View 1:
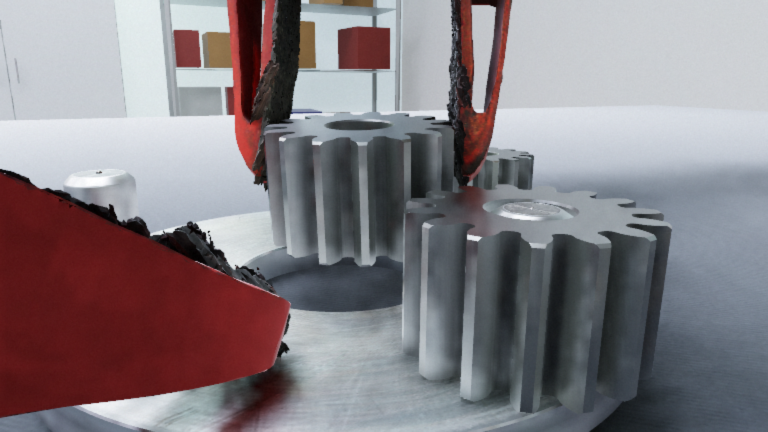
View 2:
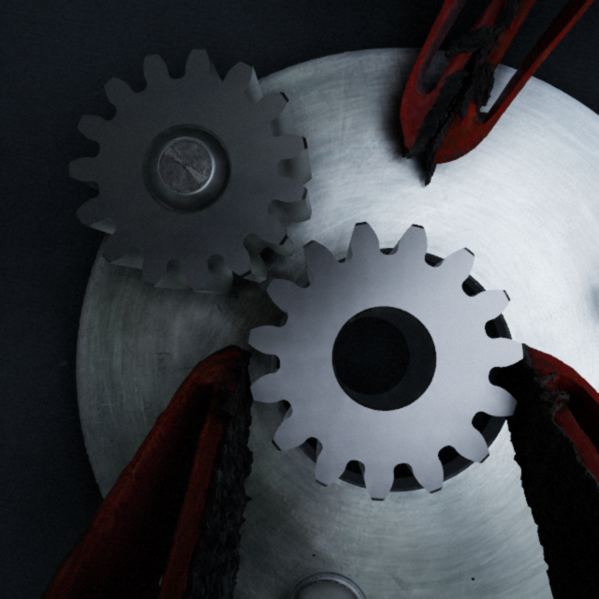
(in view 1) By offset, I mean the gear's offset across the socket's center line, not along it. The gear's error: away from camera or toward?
Toward the camera.

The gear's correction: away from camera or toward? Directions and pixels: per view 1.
Away from the camera.

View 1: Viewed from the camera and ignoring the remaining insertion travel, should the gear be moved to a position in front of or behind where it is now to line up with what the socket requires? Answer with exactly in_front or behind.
behind

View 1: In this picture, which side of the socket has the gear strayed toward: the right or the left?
It has strayed toward the right.

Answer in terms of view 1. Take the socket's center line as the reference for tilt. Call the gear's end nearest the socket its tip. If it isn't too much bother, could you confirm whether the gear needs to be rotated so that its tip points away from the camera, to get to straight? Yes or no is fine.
No

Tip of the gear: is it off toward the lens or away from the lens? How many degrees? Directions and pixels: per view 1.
Away from the lens, 4°
